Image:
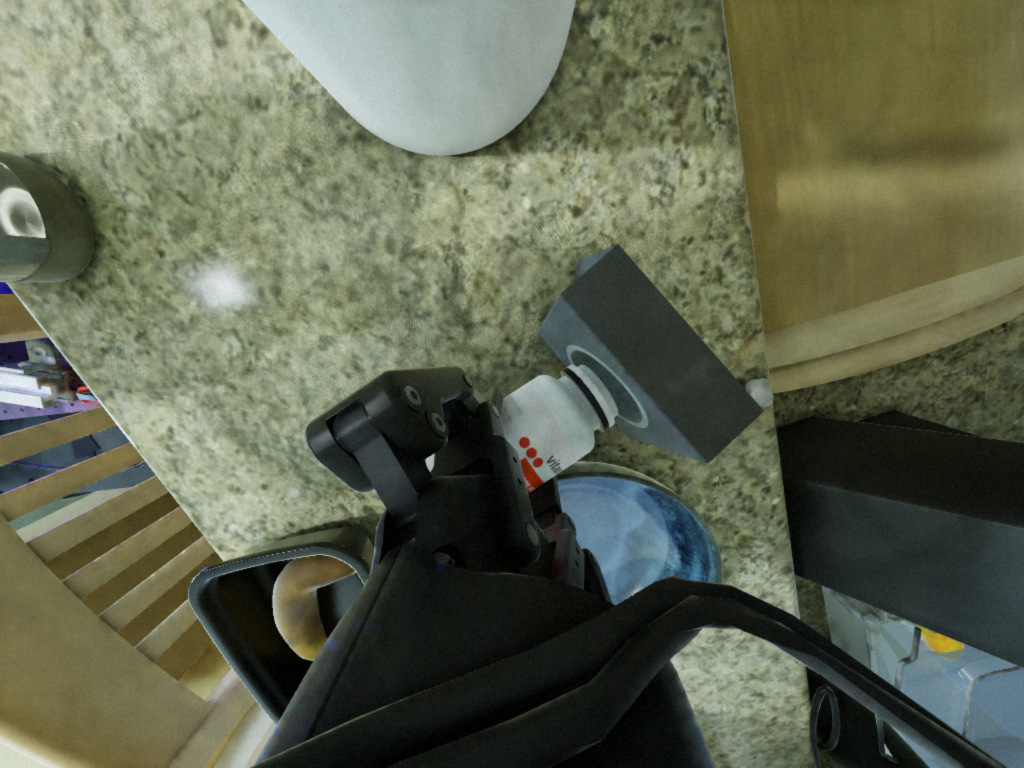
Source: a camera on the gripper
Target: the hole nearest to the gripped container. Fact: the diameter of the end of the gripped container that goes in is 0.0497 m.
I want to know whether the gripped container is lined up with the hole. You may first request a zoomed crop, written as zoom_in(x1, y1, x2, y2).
zoom_in(460, 270, 660, 470)
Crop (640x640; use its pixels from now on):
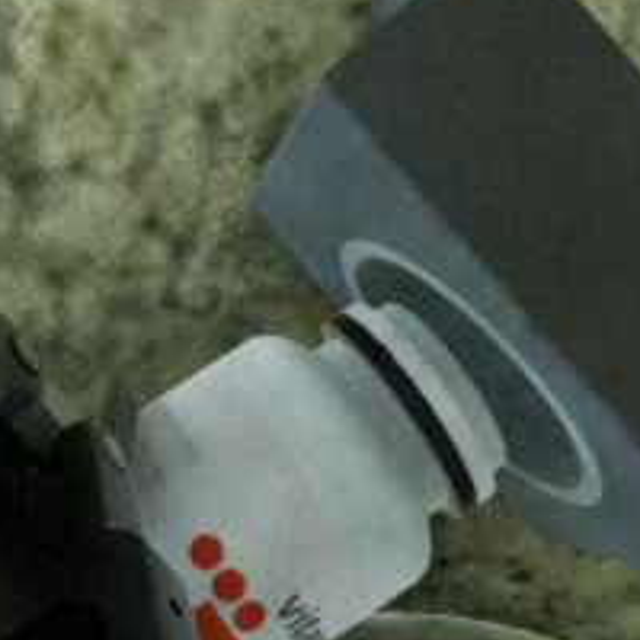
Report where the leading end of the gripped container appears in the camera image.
(442, 384)
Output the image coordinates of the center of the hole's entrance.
(461, 373)
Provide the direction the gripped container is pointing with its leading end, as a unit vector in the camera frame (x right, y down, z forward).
[0.83, -0.55, 0.02]
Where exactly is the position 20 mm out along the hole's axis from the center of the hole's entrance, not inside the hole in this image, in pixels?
(374, 451)
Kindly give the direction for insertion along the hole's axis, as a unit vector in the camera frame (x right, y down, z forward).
[0.75, -0.66, 0.06]
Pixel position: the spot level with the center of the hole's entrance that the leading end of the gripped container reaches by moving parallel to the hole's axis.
(454, 373)
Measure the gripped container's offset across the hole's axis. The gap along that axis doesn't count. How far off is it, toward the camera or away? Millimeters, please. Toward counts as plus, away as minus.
-3.1 mm
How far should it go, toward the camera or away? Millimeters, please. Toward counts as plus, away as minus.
+3.1 mm
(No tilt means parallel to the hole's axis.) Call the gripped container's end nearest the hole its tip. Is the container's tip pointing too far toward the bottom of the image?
Yes
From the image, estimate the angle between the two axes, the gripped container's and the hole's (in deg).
8 deg
